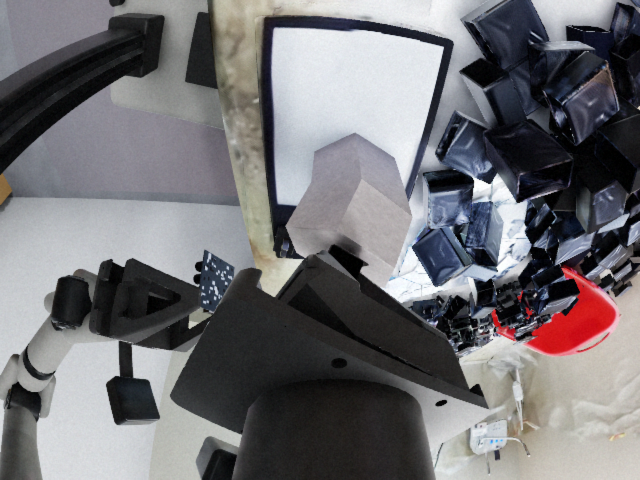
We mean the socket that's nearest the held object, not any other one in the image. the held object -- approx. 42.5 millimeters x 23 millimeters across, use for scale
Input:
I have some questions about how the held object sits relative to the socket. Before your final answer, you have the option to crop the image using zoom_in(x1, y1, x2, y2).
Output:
zoom_in(280, 230, 390, 340)
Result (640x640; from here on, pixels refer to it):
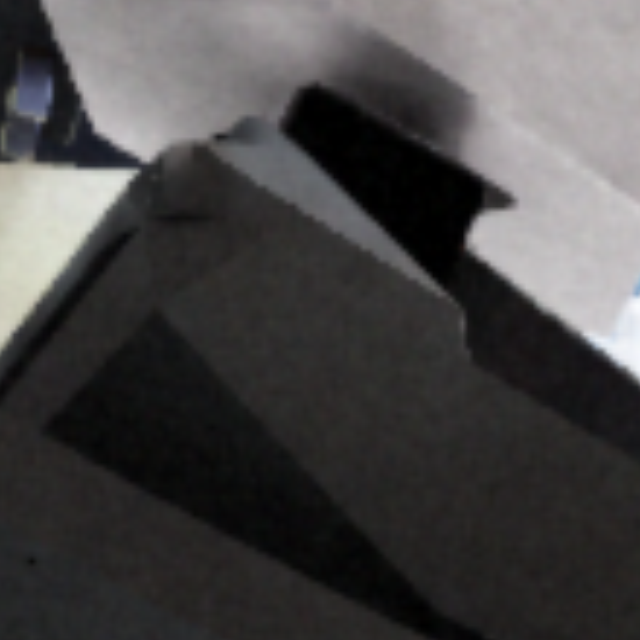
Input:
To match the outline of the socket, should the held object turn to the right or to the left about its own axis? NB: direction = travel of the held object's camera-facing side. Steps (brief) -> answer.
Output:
Across its leading end, its midline runs from (252, 123) to (424, 221)
Matched to the socket, that would run from (257, 120) to (418, 223)
So it's rolled about 8° to the left
=> Right
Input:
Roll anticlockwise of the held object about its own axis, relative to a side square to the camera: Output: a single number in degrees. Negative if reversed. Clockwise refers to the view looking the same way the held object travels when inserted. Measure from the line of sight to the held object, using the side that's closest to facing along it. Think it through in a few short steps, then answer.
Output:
Across its leading end, its midline runs from (252, 123) to (424, 221)
Square to the camera, that would run from (248, 129) to (429, 216)
So it's rolled about 11° clockwise
=> -11
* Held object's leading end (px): (339, 173)
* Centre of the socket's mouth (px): (340, 174)
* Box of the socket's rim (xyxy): [183, 83, 526, 245]
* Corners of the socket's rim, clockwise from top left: (183, 148), (336, 83), (526, 204), (342, 245)
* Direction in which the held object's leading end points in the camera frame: [0.43, -0.82, 0.37]
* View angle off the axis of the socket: 71°
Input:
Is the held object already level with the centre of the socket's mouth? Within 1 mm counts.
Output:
Yes
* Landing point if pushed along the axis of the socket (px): (342, 167)
